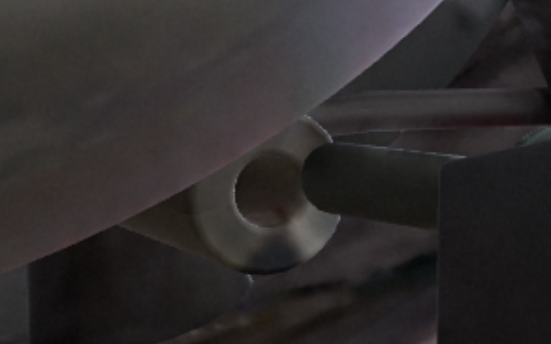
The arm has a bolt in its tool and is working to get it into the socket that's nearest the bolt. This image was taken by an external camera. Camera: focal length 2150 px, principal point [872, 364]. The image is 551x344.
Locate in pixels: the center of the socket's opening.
[271, 192]
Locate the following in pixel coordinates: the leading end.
[329, 177]
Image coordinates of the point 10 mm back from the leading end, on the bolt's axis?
[390, 185]
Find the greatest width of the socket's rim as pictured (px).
74
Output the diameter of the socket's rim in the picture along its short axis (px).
67
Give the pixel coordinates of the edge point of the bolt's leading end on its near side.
[298, 167]
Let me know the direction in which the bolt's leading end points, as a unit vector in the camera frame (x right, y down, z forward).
[-0.67, -0.13, 0.73]
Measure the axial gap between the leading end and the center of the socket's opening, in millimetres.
11.1
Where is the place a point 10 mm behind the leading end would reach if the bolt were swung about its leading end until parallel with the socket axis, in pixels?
[391, 195]
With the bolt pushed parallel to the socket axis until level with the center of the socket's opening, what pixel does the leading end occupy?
[266, 158]
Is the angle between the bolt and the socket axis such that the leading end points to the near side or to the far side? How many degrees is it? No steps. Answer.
2 deg to the far side
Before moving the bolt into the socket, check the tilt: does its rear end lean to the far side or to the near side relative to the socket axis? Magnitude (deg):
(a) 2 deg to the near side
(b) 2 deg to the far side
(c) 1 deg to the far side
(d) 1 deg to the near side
a
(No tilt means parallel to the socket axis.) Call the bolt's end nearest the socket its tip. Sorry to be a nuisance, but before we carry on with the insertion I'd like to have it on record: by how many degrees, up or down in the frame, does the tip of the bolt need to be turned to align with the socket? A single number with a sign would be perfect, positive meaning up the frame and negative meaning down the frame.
+4°
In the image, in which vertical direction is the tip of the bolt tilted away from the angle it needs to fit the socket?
Down
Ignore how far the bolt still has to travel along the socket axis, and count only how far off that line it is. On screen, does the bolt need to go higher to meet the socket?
No
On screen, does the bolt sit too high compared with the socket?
Yes
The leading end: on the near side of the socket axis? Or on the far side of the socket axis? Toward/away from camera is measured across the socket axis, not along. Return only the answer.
near side
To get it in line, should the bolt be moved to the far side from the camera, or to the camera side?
To the far side from the camera, 1.4 mm.
